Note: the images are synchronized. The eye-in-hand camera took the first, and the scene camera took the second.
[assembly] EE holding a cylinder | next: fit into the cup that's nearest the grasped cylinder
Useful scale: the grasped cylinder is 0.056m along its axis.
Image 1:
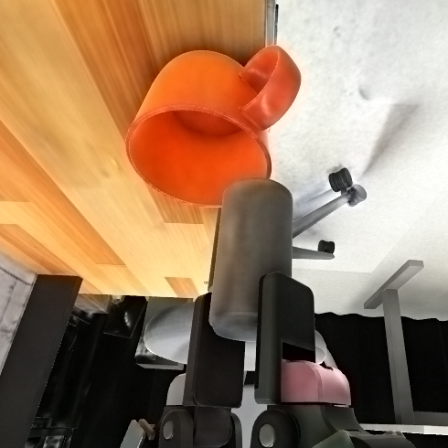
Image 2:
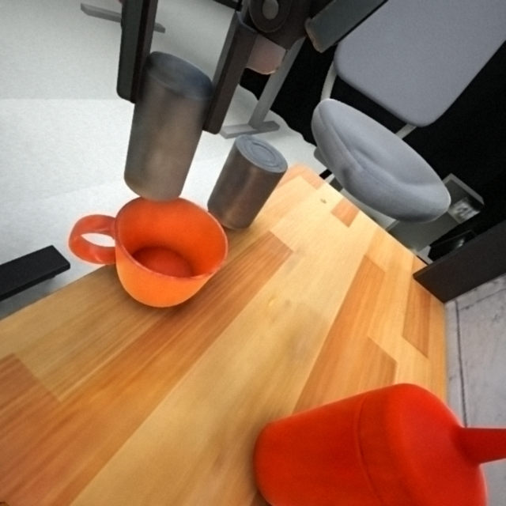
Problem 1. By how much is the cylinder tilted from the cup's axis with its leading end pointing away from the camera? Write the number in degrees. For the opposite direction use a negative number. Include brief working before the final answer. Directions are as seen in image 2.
Leading end at (154, 183)
50 mm back along its center line: (179, 82)
If it were straight, that would be at (179, 82)
The difference has a component of 0.0 px nearer to the camera
At about 0.97 px/mm, that's 0.0 / 0.97 = 0.0 mm
Its tail end leans asin(0.0 / 50) = 0° that way
Final answer: 0
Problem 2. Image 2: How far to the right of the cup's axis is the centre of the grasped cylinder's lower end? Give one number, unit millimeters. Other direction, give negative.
-17.6
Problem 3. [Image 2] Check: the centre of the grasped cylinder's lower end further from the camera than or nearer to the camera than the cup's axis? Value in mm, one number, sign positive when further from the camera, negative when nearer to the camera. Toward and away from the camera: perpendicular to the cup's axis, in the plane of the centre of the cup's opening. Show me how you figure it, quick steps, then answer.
Image 2: leading end at (154, 183), cup at (176, 232)
Image 1: leading end at (258, 199), cup at (200, 166)
Let g be the gap along the axis, d the offset away from image 2's camera, and s the offset to the right in image 2
s ≈ -17.6 mm
In image 2 it looks 19.7 mm out along the axis: 0.69 g + 0.72 d + 0.06 s = 19.7
In image 1 it looks 24.3 mm across the axis (right is positive): 0.78 d - 0.63 s = 24.3
Solving: g = 12.4 mm, d = 16.9 mm
Final answer: +16.9
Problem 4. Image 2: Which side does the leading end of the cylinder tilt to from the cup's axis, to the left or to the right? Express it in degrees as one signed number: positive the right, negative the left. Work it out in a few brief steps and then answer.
Leading end at (154, 183)
50 mm back along its center line: (179, 82)
If it were straight, that would be at (179, 82)
The difference has a component of 0.1 px to the right
At about 2.88 px/mm, that's 0.1 / 2.88 = 0.0 mm
Its tail end leans asin(0.0 / 50) = 0° that way
Final answer: 0
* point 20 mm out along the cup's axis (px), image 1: (194, 207)
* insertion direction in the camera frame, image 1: [0.04, -0.91, 0.42]
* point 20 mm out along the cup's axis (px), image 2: (187, 205)
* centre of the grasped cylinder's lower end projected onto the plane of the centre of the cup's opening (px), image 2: (149, 200)
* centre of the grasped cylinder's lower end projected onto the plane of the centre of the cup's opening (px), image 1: (259, 175)
